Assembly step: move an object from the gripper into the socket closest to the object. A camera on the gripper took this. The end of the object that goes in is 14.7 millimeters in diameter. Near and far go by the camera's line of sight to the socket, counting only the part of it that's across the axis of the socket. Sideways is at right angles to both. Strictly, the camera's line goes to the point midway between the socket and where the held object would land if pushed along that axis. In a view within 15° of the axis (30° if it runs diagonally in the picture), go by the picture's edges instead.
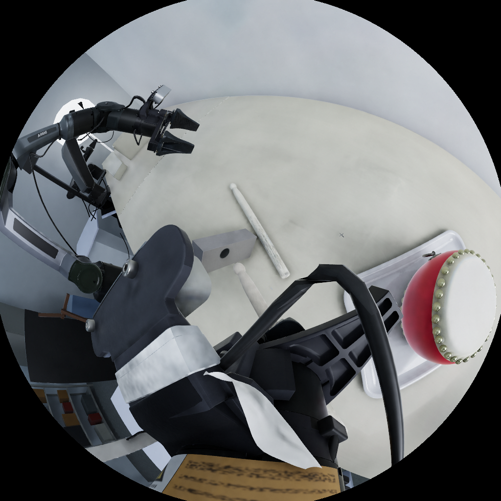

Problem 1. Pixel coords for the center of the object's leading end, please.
(236, 264)
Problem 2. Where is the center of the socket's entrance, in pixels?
(224, 253)
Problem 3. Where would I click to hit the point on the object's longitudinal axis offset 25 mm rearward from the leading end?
(244, 277)
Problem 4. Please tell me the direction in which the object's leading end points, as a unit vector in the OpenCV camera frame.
[-0.42, -0.61, 0.67]
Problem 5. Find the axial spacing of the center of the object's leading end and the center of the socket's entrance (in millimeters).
24.8
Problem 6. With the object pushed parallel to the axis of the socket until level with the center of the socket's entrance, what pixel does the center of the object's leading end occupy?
(224, 253)
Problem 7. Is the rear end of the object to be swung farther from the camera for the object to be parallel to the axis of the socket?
Yes
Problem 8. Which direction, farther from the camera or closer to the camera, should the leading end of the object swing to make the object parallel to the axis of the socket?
Closer
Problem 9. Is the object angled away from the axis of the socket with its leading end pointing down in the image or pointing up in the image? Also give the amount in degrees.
14° up
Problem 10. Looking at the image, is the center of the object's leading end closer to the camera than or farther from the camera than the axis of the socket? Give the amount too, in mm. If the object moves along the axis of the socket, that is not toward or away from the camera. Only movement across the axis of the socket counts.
Unclear from this view: somewhere between 7.0 mm closer and 3.0 mm farther. I'd look again from closer, or from another side.
